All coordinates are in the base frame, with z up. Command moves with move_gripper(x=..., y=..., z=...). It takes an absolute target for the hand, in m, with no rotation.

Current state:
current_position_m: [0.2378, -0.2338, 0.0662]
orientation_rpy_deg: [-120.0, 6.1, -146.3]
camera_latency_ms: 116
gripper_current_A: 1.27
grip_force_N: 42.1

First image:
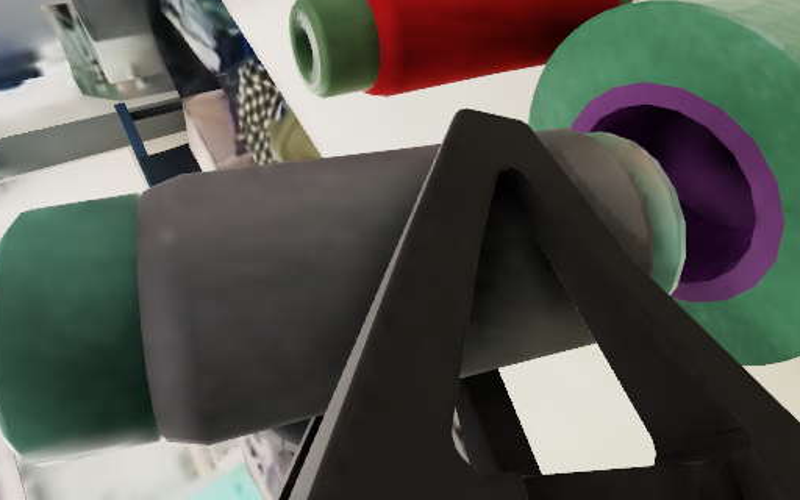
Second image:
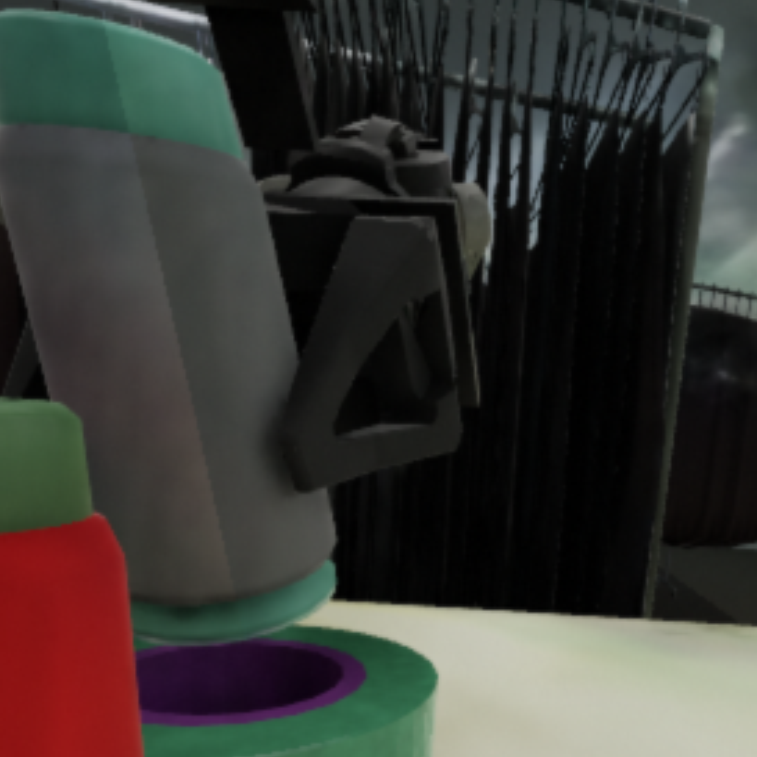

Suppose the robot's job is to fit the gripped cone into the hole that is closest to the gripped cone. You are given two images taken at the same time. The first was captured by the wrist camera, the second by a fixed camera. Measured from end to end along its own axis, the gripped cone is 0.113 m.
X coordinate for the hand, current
0.2378
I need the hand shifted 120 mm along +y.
move_gripper(x=0.2378, y=-0.1138, z=0.0662)
